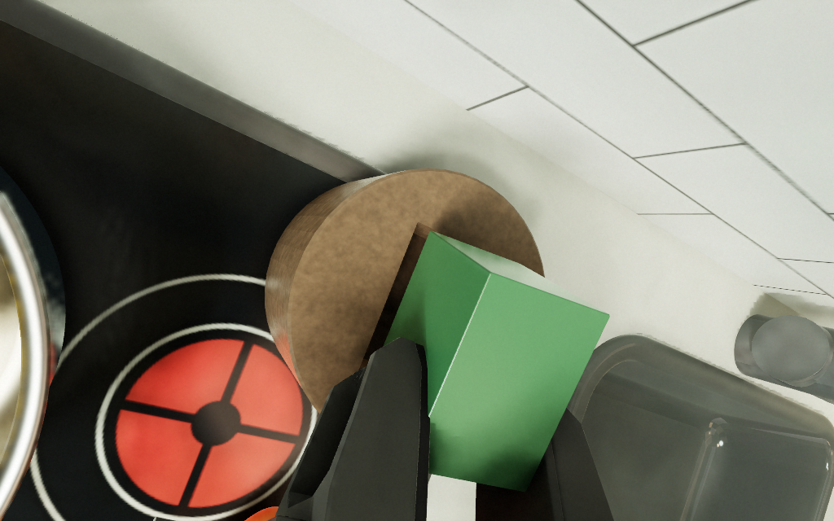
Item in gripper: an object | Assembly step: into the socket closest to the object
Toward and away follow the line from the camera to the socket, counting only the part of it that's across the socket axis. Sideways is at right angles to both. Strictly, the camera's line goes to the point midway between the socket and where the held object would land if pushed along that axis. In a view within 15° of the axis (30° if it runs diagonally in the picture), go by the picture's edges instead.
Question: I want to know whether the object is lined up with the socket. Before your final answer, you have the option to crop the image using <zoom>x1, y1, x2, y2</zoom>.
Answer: <zoom>290, 130, 610, 450</zoom>
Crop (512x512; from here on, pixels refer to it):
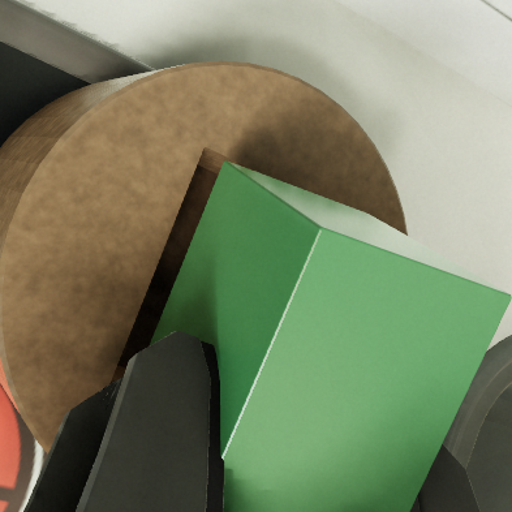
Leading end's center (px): (251, 300)
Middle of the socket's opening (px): (230, 293)
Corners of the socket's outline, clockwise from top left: (204, 146), (338, 210), (254, 430), (108, 386)
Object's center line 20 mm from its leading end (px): (297, 354)
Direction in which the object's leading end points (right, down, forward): [-0.25, -0.25, 0.94]
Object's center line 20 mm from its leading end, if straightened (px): (323, 329)
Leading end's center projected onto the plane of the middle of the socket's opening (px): (230, 291)
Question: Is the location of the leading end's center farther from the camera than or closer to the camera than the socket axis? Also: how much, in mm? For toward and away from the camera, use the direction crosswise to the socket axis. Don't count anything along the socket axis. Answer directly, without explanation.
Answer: 0.2 mm closer
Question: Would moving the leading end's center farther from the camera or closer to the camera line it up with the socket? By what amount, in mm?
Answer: 0.2 mm farther
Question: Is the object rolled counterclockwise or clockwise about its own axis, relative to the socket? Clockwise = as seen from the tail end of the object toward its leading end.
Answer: Counterclockwise
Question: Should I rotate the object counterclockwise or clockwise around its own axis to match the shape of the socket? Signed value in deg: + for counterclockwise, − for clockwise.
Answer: -4
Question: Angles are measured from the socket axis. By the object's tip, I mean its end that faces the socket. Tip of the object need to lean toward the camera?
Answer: Yes
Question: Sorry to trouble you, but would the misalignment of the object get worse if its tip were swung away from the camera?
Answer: Yes
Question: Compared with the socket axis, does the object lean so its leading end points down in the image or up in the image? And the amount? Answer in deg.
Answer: 13° up
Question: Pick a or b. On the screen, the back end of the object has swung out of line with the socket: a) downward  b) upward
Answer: a
